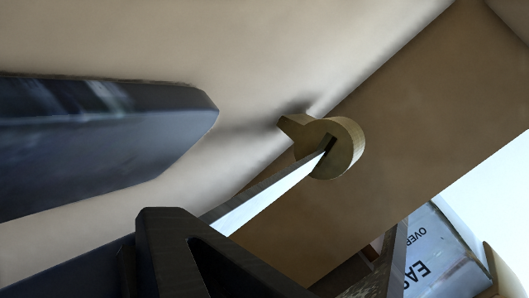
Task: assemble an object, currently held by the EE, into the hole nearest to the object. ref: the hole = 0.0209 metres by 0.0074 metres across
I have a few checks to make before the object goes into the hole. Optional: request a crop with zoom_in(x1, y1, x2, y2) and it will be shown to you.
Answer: zoom_in(260, 110, 370, 220)
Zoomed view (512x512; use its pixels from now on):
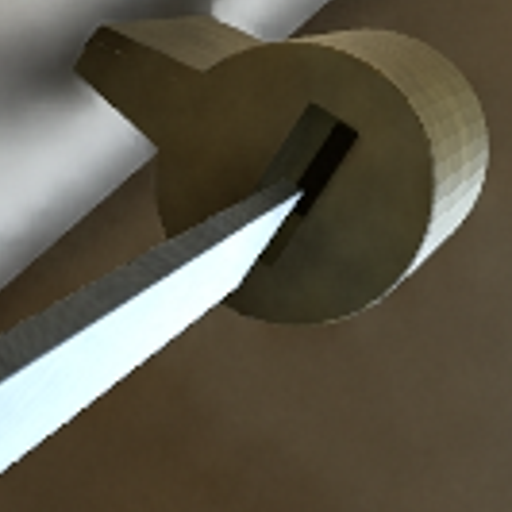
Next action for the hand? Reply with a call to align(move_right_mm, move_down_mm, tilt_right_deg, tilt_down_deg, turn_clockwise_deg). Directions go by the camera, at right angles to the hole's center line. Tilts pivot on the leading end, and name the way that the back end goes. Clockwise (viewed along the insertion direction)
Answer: align(3.1, -5.8, 0, -1, -2)
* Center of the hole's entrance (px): (290, 185)
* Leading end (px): (260, 233)
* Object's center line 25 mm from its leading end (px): (213, 264)
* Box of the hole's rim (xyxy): [222, 100, 360, 269]
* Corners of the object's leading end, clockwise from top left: (285, 177), (304, 190), (235, 288), (217, 275)
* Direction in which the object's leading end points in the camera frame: [0.33, -0.12, 0.94]
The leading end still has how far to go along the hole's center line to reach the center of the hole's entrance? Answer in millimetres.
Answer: Hard to tell from nearly end-on: probably 0 to 13 mm. A look from the side would settle it.
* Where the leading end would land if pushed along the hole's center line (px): (265, 230)
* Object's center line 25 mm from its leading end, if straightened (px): (212, 260)
